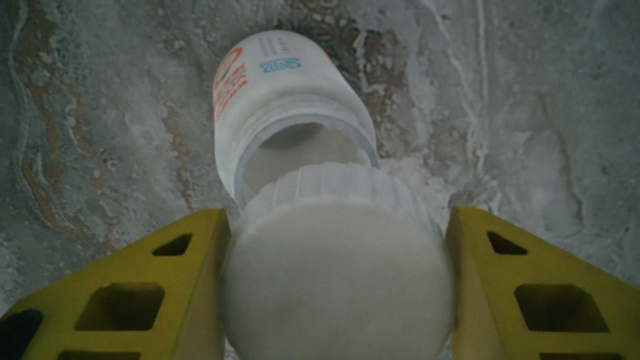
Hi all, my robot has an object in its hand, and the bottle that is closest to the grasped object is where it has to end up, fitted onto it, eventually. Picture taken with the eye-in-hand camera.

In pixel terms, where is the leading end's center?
(336, 264)
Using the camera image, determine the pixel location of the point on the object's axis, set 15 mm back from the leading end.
(337, 305)
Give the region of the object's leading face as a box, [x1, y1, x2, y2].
[229, 161, 445, 356]
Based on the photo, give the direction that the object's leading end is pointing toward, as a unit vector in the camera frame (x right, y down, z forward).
[0.02, -0.34, 0.94]
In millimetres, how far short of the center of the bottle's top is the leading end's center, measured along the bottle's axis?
35.0 mm
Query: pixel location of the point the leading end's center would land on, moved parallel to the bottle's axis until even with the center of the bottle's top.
(309, 187)
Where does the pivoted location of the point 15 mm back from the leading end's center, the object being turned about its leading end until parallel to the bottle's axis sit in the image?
(353, 311)
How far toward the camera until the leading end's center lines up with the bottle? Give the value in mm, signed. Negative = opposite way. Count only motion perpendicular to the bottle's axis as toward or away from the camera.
0.9
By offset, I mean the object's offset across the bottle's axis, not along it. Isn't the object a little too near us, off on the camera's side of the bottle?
No
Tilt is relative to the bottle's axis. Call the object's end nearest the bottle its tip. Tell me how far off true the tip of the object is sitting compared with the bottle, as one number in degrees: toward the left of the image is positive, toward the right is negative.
-9°
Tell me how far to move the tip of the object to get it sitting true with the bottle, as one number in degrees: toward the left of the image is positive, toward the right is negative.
9°
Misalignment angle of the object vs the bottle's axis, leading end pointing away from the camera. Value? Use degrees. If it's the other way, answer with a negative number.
8
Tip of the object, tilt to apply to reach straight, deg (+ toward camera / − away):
8°
